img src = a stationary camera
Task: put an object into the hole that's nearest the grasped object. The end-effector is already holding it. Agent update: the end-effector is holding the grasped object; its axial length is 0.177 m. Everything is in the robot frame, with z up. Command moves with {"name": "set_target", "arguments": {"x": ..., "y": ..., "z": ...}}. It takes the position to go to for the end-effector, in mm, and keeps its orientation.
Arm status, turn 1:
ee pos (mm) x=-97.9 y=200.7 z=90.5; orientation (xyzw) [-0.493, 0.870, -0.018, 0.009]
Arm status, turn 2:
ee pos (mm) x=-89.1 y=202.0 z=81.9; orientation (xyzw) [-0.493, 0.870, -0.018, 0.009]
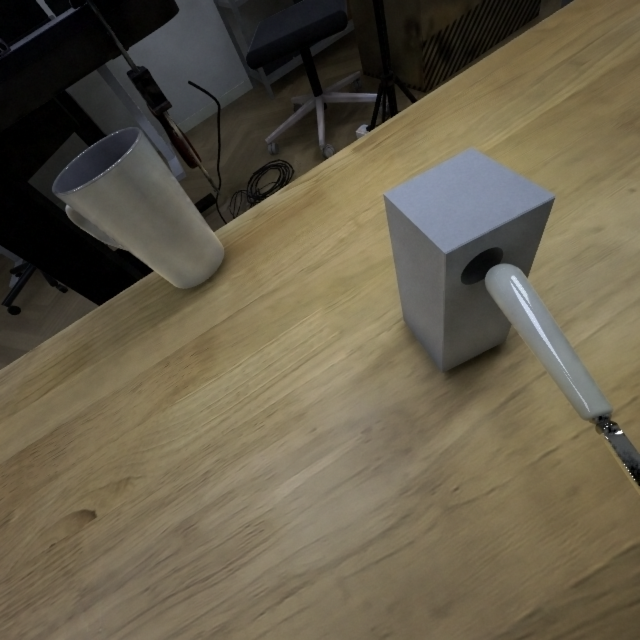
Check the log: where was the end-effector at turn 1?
x=-97.9 y=200.7 z=90.5

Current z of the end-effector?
81.9 mm
